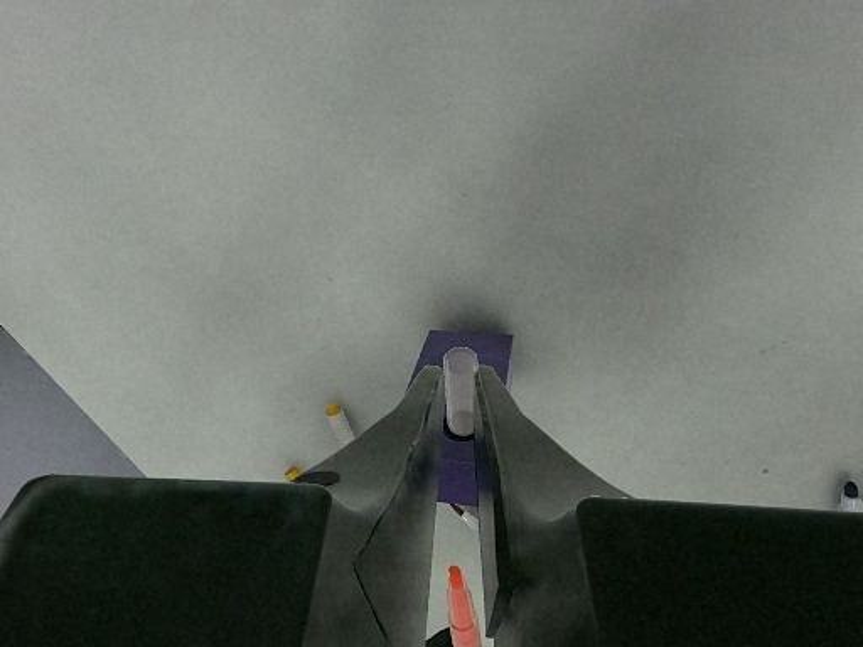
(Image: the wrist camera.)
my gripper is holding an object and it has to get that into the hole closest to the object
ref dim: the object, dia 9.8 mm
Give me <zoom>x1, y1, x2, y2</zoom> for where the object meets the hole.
<zoom>340, 310, 520, 490</zoom>
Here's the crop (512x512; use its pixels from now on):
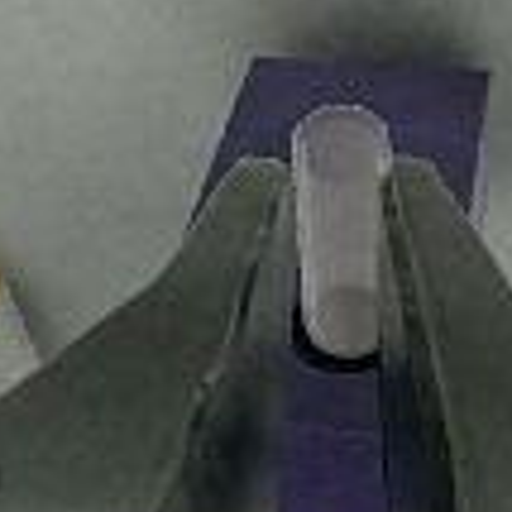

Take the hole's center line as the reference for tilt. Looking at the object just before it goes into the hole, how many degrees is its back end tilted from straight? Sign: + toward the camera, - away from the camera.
+19°

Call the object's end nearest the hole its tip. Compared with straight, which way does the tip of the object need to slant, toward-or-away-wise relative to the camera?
Toward the camera

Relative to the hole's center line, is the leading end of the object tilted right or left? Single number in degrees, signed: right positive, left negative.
0

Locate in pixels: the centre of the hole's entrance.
[348, 327]

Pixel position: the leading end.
[348, 317]

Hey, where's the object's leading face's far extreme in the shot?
[346, 278]

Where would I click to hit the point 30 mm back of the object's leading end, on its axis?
[341, 170]

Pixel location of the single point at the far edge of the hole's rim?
[346, 284]

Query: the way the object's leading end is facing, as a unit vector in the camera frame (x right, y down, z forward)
[0.07, 0.62, 0.78]

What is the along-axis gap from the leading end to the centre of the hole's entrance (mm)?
1.7 mm

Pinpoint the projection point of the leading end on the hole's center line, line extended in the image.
[348, 316]
